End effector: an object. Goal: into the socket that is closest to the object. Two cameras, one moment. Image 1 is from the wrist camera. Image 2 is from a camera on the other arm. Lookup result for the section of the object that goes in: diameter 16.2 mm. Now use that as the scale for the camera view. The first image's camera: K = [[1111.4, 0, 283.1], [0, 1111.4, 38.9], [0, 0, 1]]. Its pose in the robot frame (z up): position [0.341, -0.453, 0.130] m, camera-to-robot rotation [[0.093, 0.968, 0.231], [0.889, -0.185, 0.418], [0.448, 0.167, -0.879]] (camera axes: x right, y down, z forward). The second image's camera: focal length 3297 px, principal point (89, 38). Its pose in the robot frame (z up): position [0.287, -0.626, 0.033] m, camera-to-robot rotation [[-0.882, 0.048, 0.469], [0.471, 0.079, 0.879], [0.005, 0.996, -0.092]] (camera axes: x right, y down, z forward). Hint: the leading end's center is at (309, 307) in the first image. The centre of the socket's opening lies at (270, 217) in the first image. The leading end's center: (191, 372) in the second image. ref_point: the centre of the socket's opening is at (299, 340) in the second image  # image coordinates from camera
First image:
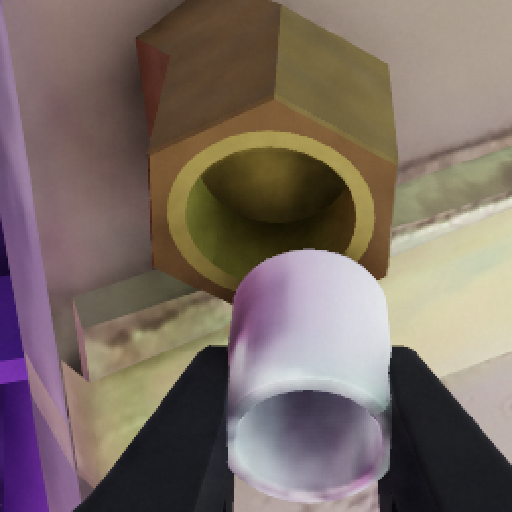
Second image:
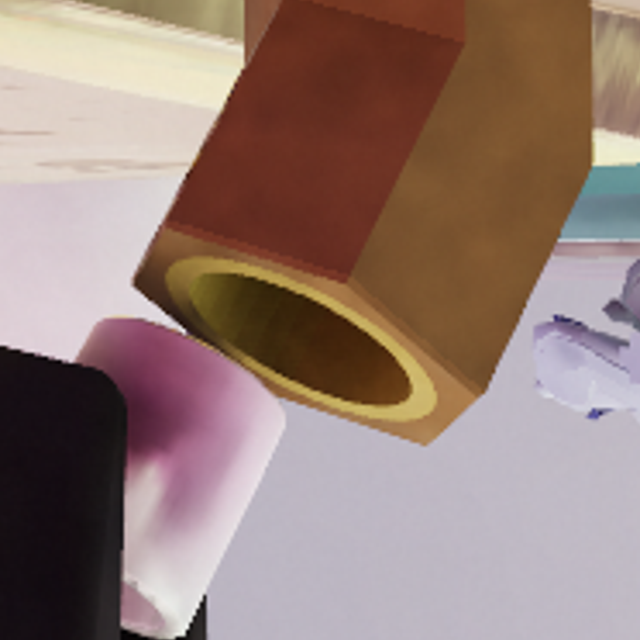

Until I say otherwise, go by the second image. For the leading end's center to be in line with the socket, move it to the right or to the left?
right
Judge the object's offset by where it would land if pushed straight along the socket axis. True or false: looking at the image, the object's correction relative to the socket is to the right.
True
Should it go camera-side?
Yes.
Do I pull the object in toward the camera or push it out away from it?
Pull it in toward the camera, 7.8 mm.
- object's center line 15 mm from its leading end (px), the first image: (308, 421)
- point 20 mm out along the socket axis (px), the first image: (261, 360)
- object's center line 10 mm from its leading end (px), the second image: (129, 490)
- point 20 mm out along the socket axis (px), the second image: (176, 585)
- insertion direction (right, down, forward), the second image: [0.45, -0.81, 0.38]
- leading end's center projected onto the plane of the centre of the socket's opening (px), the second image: (210, 334)
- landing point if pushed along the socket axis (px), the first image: (310, 285)
